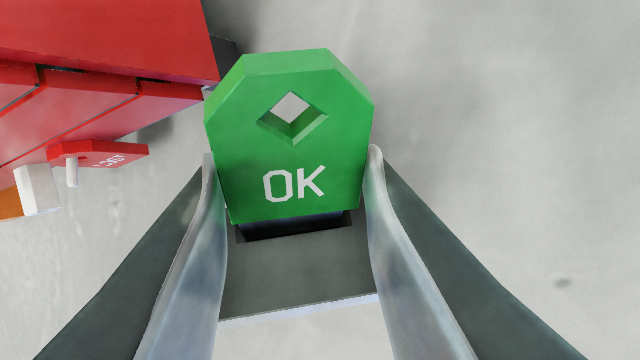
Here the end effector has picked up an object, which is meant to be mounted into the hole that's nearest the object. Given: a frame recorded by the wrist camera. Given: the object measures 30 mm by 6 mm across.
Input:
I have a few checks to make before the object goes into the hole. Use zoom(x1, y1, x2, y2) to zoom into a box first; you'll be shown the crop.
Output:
zoom(200, 0, 530, 330)
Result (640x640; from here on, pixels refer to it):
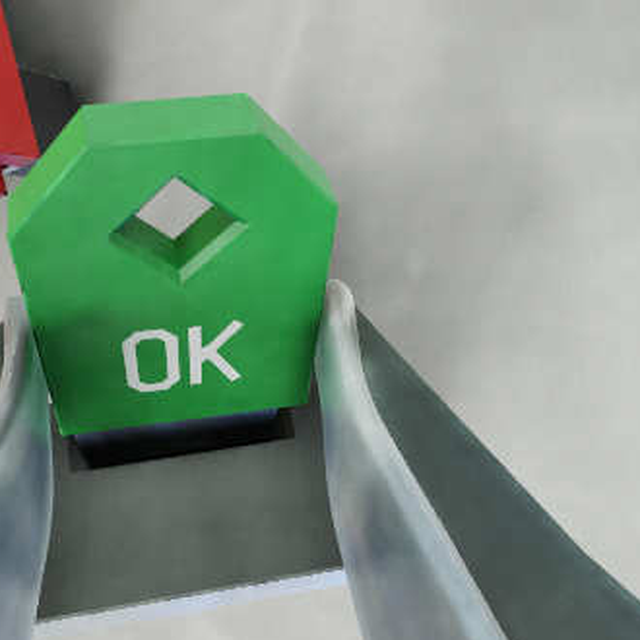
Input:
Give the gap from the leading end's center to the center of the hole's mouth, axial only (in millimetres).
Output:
12.2 mm
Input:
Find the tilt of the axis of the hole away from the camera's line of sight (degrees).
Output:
16°
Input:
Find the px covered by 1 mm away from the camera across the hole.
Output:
7.0
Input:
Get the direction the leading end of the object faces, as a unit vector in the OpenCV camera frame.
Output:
[-0.02, 0.64, 0.77]
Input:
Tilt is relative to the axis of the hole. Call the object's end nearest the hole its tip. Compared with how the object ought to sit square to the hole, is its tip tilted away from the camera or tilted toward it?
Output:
Toward it
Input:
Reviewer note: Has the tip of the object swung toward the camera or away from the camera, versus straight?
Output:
The tip has swung 17° toward the camera.
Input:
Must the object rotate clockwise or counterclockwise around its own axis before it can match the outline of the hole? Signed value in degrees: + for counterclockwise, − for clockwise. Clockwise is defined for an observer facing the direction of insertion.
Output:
1
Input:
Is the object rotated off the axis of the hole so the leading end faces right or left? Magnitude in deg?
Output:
right, 1°
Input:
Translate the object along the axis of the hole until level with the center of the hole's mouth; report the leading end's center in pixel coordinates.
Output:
(184, 429)
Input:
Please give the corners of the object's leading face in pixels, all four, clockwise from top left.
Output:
(59, 397), (297, 367), (308, 405), (61, 437)
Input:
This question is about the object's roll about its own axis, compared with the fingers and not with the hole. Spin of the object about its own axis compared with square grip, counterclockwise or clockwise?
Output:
counterclockwise
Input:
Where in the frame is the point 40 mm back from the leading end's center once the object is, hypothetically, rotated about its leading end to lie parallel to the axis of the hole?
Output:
(181, 229)
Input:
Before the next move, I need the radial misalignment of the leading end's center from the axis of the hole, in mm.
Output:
0.4 mm
